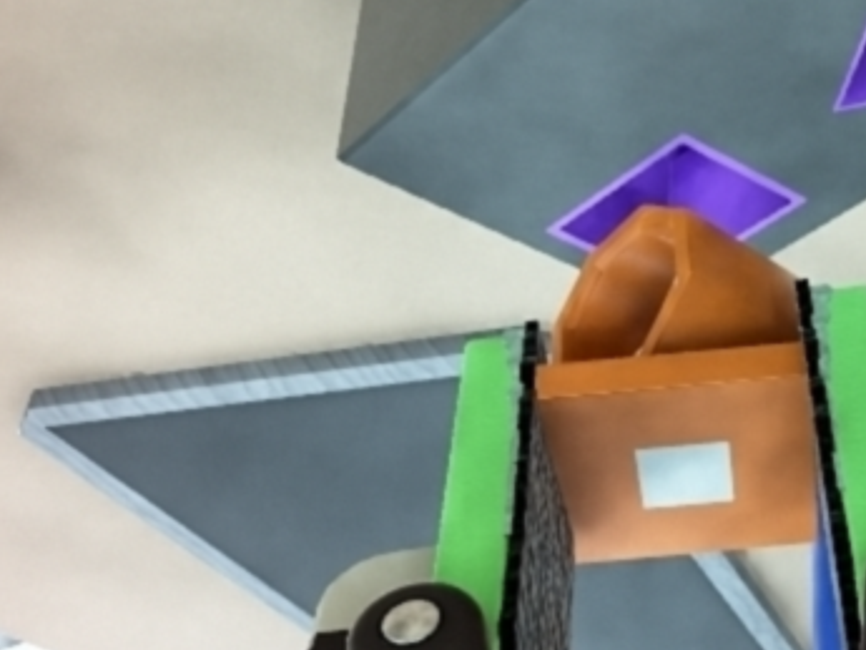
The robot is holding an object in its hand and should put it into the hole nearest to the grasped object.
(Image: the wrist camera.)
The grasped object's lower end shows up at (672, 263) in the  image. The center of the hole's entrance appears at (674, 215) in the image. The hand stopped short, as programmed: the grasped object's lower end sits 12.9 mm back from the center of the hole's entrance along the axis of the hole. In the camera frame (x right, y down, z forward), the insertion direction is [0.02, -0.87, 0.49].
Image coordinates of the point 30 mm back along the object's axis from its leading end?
(683, 450)
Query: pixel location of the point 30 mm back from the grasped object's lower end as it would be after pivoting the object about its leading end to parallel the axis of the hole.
(663, 488)
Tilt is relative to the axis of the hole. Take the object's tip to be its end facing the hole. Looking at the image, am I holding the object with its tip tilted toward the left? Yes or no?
Yes
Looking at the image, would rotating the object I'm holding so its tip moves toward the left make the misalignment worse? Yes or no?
Yes
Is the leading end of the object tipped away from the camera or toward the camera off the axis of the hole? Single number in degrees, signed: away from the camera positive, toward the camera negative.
15
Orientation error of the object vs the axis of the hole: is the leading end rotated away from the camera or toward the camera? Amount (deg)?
away, 15°
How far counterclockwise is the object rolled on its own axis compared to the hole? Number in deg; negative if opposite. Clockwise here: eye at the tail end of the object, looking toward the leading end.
-1
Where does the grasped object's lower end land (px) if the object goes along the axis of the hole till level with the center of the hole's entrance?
(675, 176)
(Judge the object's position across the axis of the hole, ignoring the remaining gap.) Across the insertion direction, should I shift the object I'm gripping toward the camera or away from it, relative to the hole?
I should shift it away from the camera.
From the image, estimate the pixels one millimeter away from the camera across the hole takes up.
4.3
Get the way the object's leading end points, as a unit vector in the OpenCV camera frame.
[-0.06, -0.72, 0.69]
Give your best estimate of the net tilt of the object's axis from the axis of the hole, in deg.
15°
